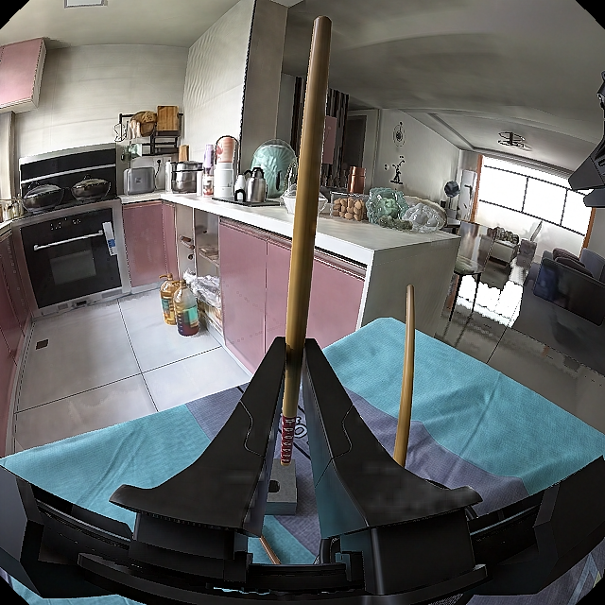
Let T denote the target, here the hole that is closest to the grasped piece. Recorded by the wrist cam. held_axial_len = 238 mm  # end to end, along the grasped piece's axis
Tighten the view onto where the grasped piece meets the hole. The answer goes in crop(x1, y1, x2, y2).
crop(220, 420, 320, 520)
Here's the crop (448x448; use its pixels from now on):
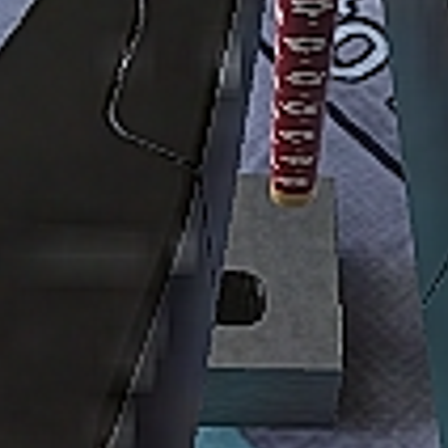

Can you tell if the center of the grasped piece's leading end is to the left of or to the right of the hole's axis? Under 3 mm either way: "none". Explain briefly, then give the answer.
Leading end at (293, 189), hole at (233, 298)
Gap along the axis ≈ 19.2 mm
Pushed straight in, it lands at (289, 240)
Its miss has a component of 53.1 px to the right
Scale that way ≈ 5.65 px/mm
Offset = 53.1 / 5.65 = 9.4 mm
Final answer: Right

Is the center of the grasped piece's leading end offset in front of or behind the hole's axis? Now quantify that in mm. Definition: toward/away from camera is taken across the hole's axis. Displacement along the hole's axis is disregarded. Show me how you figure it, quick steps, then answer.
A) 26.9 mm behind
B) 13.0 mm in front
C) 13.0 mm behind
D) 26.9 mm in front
Leading end at (293, 189), hole at (233, 298)
Gap along the axis ≈ 19.2 mm
Pushed straight in, it lands at (289, 240)
Its miss has a component of 60.9 px away from the viewer
Scale that way ≈ 4.7 px/mm
Offset = 60.9 / 4.7 = 13.0 mm
Final answer: C

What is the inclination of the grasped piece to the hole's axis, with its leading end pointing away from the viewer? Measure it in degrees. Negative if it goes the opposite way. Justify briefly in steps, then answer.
If it were straight, the grasped piece would be seen about 31° from end-on
It's seen about 18° from end-on
Its upper end leans 31 - 18 = 13° toward the viewer, so its leading end points away from the viewer
Final answer: 13

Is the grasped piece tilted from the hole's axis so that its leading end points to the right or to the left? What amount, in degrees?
Right, 1°

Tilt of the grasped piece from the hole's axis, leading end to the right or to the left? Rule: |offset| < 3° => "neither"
neither
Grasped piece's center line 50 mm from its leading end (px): (301, 78)
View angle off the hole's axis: 26°
